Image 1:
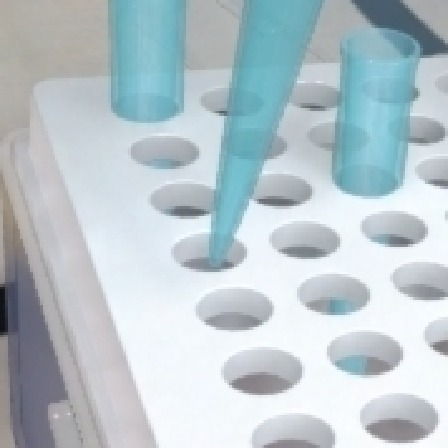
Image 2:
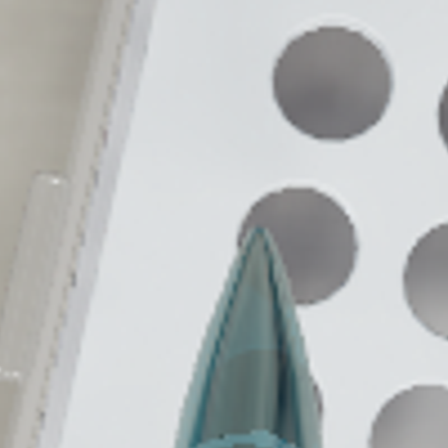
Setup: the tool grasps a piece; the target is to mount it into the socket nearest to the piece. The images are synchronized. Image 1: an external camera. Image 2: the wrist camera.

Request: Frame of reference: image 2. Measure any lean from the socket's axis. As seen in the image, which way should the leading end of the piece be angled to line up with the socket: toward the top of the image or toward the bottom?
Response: bottom
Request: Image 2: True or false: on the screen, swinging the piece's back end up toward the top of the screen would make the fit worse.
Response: False
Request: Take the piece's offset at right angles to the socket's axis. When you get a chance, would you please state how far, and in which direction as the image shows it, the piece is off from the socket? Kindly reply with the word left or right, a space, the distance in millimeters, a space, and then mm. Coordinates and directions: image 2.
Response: left 2.5 mm
